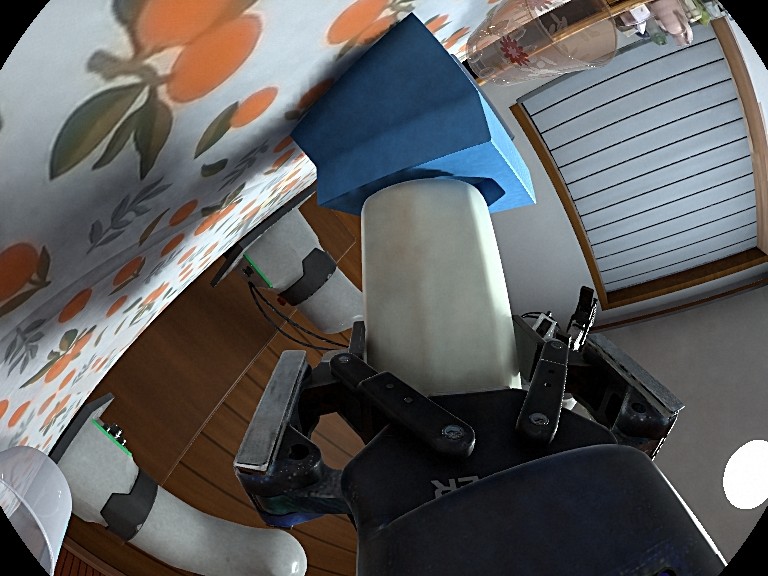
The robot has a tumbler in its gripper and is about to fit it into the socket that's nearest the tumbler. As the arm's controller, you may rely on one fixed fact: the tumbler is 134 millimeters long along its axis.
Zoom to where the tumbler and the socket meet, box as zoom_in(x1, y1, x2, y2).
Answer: zoom_in(240, 40, 640, 440)
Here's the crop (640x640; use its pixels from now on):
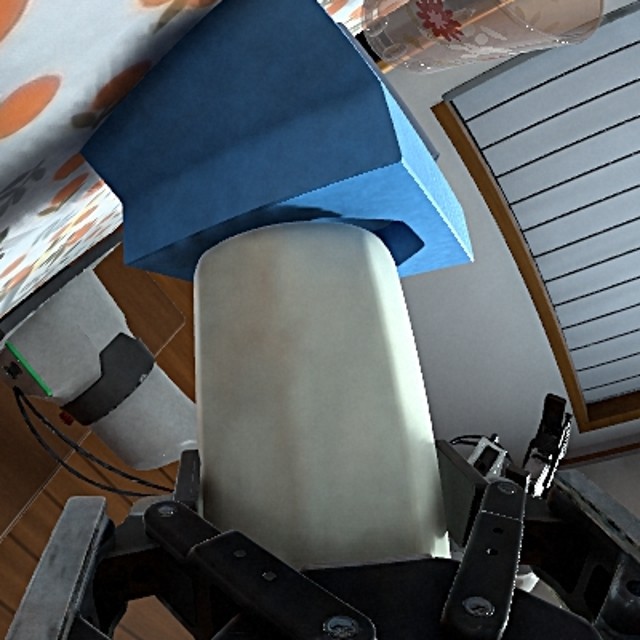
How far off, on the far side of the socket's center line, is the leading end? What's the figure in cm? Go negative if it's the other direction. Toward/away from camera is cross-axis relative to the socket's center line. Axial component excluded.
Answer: -1.3
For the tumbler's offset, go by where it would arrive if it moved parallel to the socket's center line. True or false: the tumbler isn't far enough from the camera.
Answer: True
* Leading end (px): x=289, y=257
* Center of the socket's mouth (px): x=328, y=257
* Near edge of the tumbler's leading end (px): x=279, y=220
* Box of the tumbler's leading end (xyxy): [196, 218, 382, 285]
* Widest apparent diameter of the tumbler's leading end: 187 px
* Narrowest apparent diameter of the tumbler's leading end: 64 px
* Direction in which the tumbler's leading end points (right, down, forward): [-0.10, -0.99, 0.07]
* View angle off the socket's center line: 71 degrees
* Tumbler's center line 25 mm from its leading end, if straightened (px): x=298, y=327
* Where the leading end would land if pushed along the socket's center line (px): x=288, y=249
